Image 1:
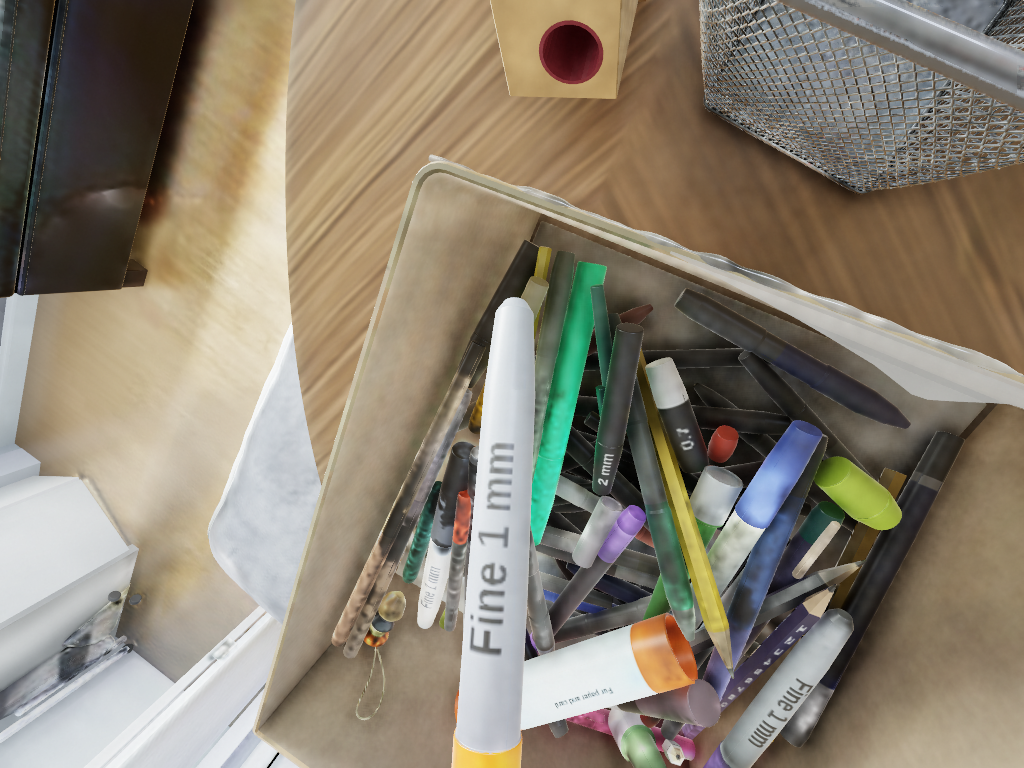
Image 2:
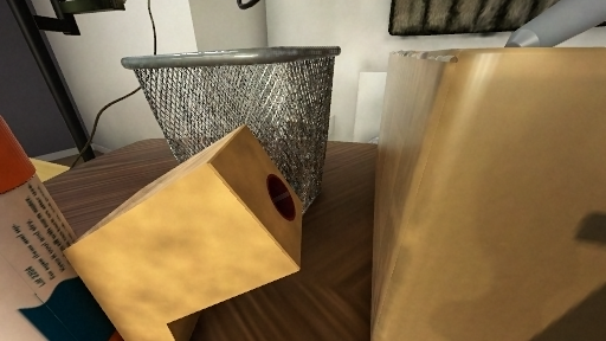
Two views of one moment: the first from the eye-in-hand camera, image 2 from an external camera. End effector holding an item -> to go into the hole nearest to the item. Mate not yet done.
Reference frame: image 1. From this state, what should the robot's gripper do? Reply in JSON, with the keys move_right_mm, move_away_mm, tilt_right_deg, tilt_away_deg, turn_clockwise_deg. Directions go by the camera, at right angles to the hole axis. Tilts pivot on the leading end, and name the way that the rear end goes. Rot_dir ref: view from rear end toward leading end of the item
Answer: {"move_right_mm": -1.8, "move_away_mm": 7.1, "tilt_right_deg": -10, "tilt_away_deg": 1, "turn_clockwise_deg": 0}
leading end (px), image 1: (515, 301)
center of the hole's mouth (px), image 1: (570, 54)
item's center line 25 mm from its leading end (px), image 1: (508, 408)
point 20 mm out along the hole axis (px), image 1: (556, 111)
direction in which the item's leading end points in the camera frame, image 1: [0.06, -0.97, 0.23]
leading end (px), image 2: (512, 50)
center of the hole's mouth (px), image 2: (281, 196)
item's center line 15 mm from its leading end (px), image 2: (563, 20)
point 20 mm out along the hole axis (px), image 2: (331, 171)
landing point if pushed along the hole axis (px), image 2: (273, 178)
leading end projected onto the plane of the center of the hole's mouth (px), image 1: (583, 31)
